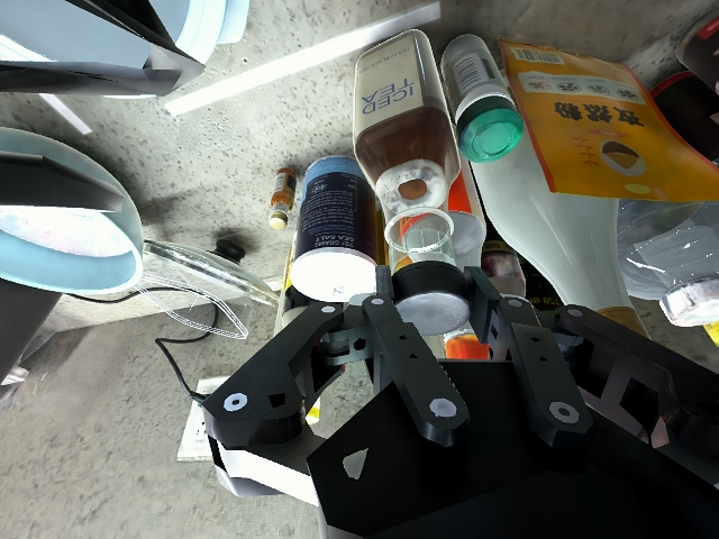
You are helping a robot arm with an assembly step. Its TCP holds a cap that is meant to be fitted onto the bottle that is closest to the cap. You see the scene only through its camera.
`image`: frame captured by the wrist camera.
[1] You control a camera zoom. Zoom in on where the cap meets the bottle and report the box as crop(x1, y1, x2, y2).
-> crop(360, 180, 490, 310)
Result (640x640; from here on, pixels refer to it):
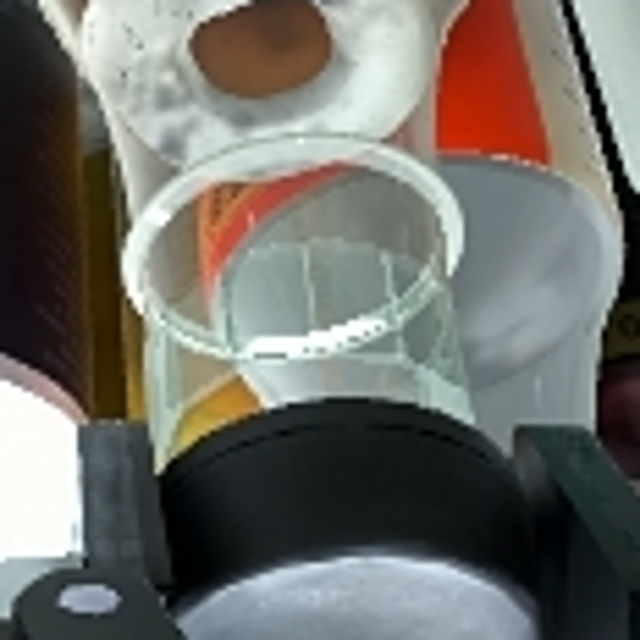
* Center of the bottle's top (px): (312,448)
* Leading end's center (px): (326,527)
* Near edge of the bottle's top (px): (299,350)
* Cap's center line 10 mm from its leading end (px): (337,604)
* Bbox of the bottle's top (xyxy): [150, 349, 478, 533]
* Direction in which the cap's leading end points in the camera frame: [0.03, -0.73, 0.68]
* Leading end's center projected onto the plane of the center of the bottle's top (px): (315,447)
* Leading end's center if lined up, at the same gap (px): (322,528)

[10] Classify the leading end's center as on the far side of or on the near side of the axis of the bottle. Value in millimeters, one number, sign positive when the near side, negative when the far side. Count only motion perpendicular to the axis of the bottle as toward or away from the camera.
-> 0.1

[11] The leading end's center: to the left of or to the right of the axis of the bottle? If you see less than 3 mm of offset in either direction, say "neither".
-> neither

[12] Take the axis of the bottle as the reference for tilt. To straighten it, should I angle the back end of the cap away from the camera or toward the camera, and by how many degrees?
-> Away from the camera, 8 degrees

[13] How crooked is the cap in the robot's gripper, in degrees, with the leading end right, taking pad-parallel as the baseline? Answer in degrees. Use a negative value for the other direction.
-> 0
